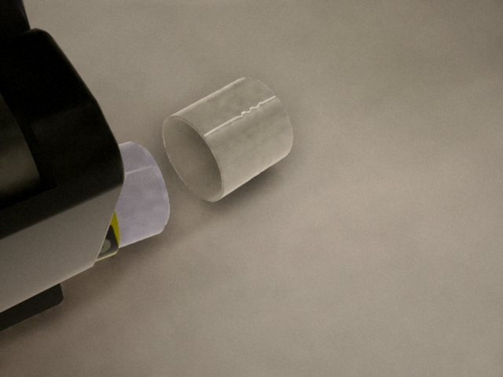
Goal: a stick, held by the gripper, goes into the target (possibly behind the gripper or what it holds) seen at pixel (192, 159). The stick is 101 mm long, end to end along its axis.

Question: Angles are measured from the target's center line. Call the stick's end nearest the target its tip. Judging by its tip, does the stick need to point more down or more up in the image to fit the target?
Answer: up
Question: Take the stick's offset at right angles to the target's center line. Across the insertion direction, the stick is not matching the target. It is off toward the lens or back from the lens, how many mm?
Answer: Toward the lens, 5.7 mm.
